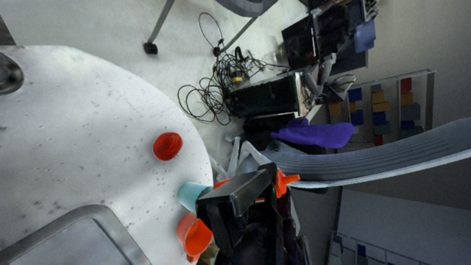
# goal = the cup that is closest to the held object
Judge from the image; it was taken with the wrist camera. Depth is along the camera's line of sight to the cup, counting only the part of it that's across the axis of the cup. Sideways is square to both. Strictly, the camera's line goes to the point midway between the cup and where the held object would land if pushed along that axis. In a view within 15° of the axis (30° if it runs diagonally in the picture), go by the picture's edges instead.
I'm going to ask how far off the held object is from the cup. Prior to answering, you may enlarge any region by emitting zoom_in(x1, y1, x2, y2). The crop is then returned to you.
zoom_in(150, 95, 320, 265)
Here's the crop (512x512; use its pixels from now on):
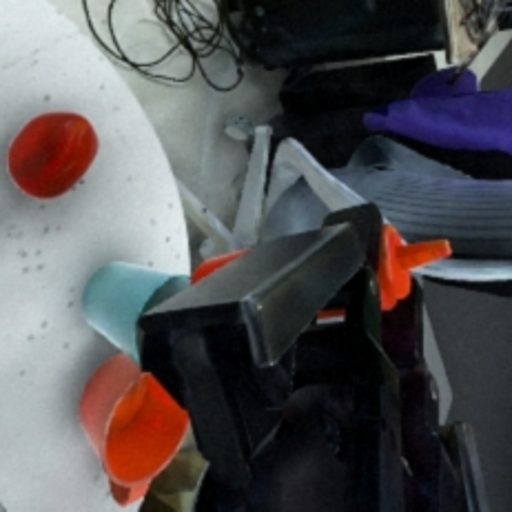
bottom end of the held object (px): (212, 296)
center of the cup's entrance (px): (174, 324)
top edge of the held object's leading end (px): (217, 260)
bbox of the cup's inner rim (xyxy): [135, 277, 209, 374]
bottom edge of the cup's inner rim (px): (154, 375)
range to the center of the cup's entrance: 24.7 cm
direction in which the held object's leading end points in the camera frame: [-0.82, 0.30, 0.49]
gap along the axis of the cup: 24.4 mm

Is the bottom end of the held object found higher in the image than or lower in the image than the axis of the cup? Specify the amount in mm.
17.9 mm higher

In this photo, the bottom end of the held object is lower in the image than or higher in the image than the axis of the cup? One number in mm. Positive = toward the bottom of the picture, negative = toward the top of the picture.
-17.9

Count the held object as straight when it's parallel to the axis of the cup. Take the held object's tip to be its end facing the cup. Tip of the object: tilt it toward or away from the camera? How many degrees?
Away, 2°

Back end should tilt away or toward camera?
toward

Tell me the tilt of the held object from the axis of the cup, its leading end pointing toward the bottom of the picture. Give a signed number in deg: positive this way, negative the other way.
18

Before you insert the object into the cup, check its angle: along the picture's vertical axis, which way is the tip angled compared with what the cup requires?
Down
